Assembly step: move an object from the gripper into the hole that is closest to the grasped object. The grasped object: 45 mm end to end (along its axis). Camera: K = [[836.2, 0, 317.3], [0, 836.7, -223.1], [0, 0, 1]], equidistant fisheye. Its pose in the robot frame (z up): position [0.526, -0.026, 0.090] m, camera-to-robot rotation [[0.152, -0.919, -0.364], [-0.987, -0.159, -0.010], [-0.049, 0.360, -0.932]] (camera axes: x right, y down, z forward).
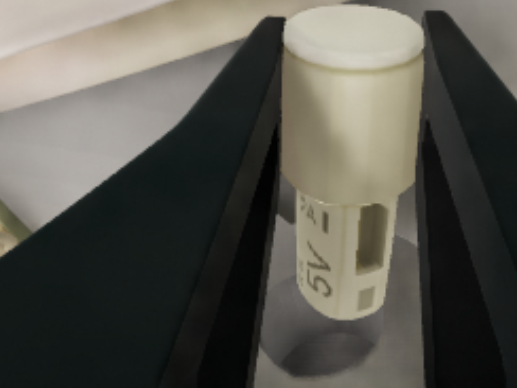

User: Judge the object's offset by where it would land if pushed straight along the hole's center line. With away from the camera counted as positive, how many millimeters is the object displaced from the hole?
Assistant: -5.1 mm
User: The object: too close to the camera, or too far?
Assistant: Too close
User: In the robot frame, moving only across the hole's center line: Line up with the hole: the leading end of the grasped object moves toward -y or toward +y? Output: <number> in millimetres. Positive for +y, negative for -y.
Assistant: +5.8
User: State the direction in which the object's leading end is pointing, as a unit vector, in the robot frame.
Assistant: [-0.94, -0.13, 0.30]
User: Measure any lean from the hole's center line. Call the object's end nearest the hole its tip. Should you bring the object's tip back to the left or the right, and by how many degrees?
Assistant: The right, 12°
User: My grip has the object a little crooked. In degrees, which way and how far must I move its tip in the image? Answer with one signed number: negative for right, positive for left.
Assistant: -12°
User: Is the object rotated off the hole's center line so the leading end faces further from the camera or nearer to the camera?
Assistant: nearer
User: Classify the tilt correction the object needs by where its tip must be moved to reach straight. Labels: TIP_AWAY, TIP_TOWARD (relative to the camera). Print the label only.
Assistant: TIP_AWAY
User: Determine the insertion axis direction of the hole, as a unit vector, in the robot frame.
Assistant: [-0.96, -0.29, 0.00]
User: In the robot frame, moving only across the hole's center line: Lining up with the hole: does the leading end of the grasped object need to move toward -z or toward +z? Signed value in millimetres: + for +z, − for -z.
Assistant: -3.8
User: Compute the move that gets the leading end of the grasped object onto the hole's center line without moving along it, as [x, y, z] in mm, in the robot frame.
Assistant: [-1.7, 5.8, -3.8]
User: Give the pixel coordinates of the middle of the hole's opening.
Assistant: (315, 322)
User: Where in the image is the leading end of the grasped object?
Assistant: (340, 292)
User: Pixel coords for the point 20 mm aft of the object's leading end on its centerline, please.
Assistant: (346, 185)
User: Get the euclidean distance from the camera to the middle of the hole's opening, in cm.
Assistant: 14.8 cm
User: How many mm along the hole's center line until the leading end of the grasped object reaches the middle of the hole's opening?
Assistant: 14.7 mm
